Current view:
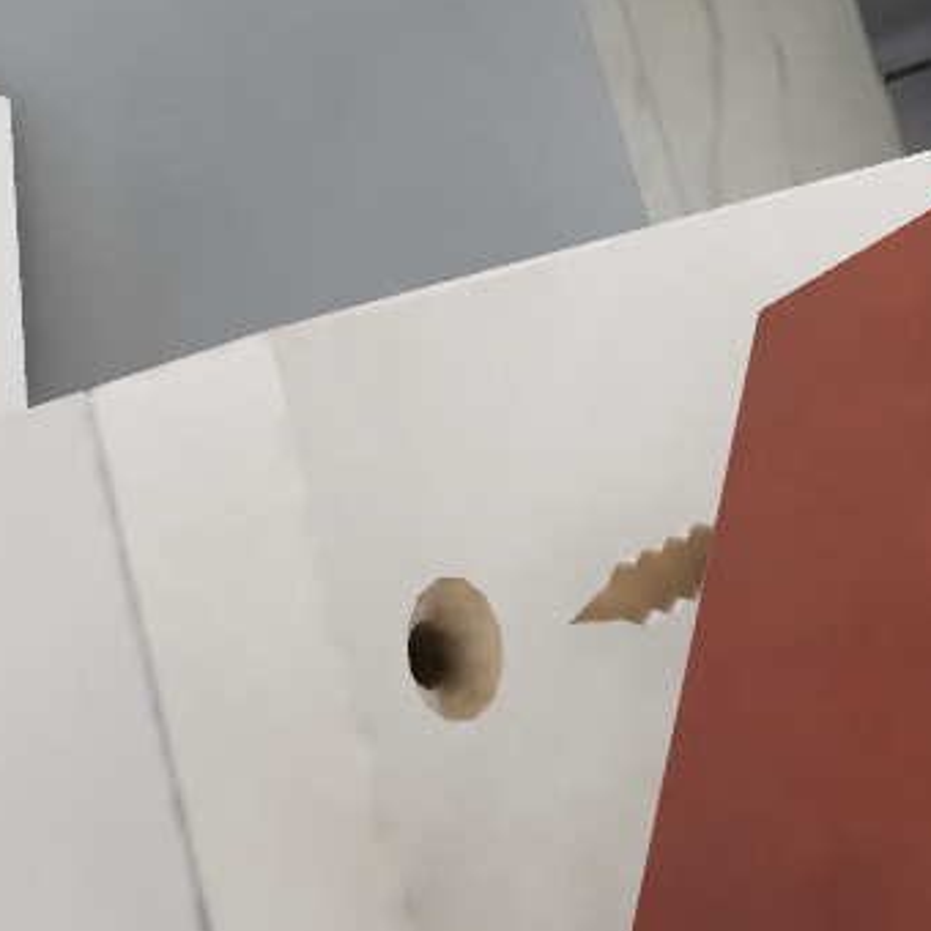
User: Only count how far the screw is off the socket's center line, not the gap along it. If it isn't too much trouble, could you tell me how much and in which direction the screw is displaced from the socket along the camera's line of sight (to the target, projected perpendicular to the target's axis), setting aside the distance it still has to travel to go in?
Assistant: 3 mm toward the camera
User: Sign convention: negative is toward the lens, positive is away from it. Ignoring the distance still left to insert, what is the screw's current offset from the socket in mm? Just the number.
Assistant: -3
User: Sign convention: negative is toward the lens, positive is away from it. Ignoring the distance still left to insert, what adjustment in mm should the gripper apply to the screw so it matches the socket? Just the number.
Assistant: 3
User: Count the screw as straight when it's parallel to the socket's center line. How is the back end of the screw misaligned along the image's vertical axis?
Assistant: Tilted up
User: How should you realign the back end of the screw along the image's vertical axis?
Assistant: Tilt it down
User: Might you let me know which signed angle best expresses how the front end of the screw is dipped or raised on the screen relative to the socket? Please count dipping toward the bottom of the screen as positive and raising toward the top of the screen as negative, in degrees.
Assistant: +10°
